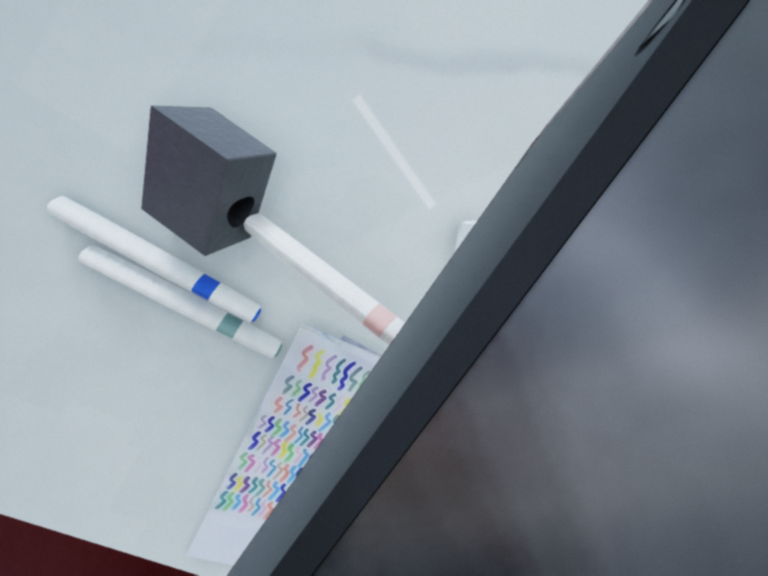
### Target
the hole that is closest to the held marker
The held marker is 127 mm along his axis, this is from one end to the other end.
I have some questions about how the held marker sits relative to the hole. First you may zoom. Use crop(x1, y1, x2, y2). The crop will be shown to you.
crop(200, 160, 320, 280)
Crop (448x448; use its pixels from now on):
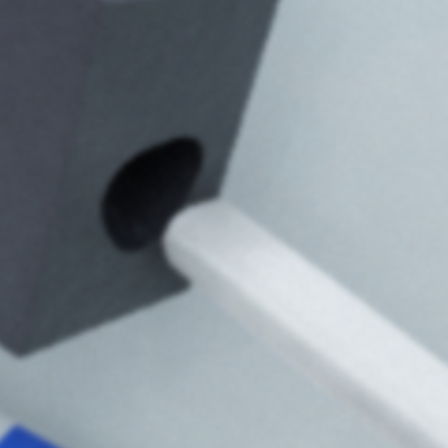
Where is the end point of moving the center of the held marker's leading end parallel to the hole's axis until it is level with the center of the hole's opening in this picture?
[185, 226]
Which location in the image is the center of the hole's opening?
[151, 193]
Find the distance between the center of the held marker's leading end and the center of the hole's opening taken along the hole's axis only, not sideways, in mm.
1 mm
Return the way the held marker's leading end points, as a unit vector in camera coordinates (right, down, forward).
[-0.78, -0.59, 0.20]
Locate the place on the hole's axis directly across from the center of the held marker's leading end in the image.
[158, 198]
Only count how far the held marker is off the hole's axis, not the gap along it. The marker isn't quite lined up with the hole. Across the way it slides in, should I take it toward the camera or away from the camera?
toward
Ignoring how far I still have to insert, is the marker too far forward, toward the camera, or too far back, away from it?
It's too far back.
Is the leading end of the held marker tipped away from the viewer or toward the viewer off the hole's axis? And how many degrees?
away, 6 degrees
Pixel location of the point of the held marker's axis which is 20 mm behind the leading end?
[289, 307]
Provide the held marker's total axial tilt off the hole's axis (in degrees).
7 degrees
